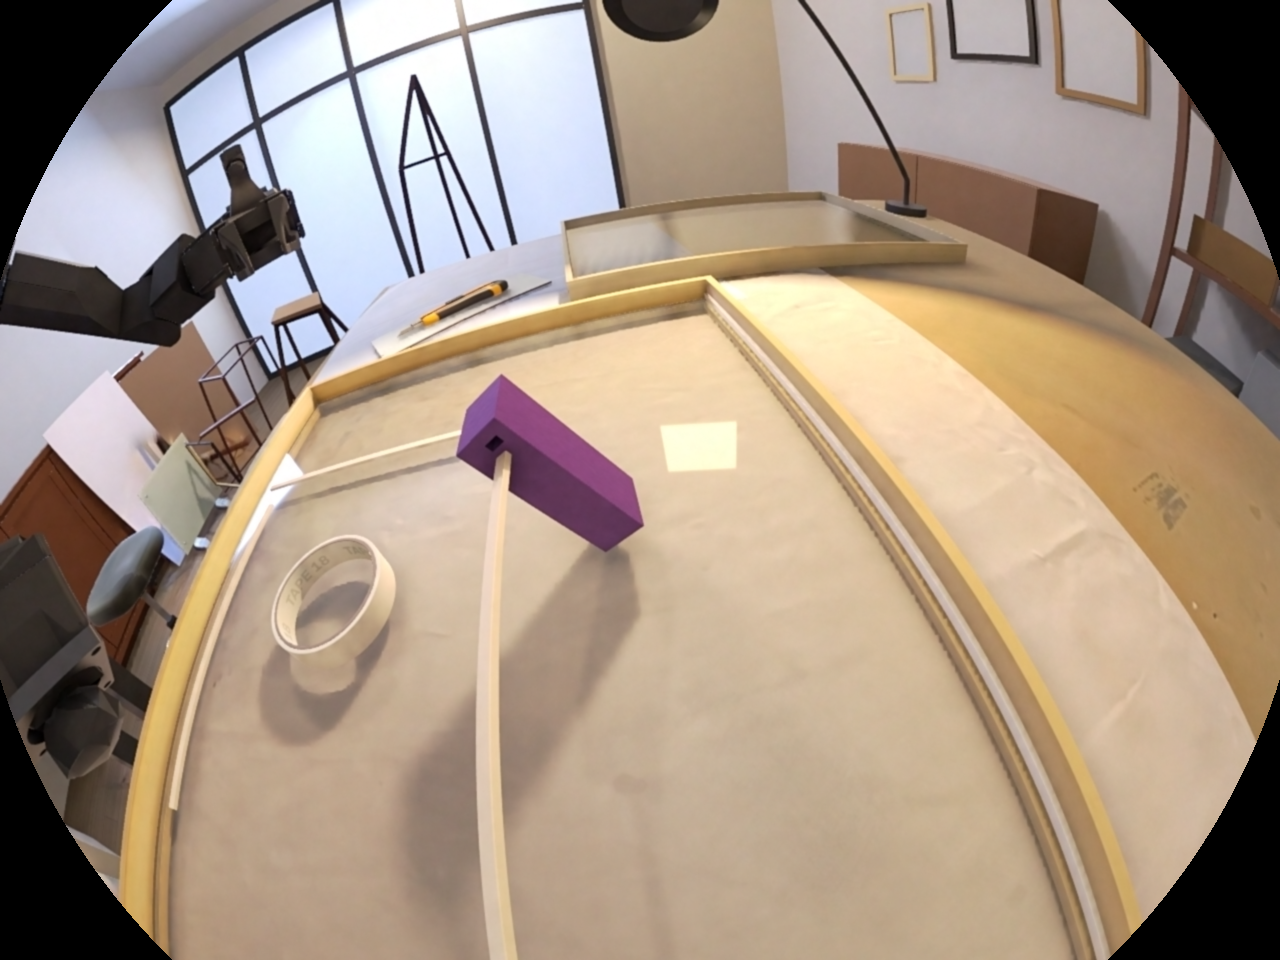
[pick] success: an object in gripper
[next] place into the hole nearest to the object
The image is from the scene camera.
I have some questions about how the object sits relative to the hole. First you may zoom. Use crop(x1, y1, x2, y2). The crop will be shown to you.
crop(460, 410, 560, 510)
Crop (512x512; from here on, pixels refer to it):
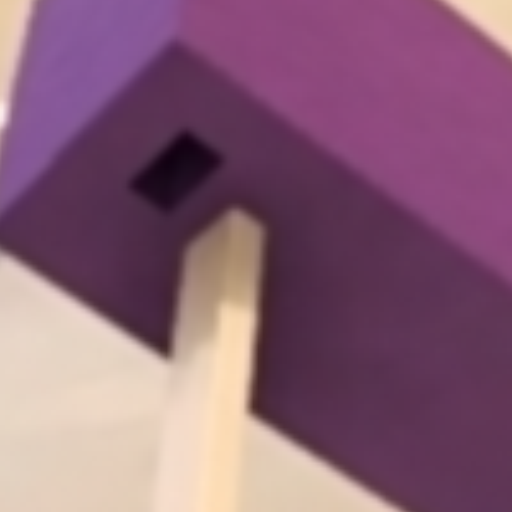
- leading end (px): (225, 239)
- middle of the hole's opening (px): (176, 172)
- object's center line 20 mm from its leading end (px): (207, 416)
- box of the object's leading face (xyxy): [184, 206, 265, 272]
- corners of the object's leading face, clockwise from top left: (184, 250), (234, 206), (265, 229), (215, 272)
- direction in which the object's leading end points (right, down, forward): [-0.16, -0.66, 0.74]
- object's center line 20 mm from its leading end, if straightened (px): (210, 415)
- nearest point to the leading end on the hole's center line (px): (174, 183)
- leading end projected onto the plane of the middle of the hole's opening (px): (226, 228)
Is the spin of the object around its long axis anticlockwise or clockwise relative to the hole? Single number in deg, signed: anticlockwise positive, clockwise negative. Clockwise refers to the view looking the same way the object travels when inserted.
-1
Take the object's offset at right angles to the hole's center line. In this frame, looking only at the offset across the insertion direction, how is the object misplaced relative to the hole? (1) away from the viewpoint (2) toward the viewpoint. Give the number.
1
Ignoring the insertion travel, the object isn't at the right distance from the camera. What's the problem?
It's too far from the camera.
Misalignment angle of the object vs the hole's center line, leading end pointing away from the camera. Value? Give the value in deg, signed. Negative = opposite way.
0
